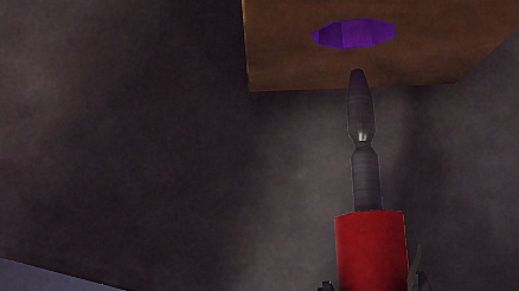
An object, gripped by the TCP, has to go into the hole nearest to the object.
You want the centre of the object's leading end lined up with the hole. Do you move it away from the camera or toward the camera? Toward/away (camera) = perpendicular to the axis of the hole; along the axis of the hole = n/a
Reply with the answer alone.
Toward

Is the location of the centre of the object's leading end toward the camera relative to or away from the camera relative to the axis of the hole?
Away

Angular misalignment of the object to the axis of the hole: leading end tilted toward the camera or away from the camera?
Away
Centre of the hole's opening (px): (353, 34)
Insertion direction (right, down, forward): [-0.09, -0.99, 0.07]
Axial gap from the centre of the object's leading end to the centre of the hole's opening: 5.3 mm
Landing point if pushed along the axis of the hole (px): (354, 46)
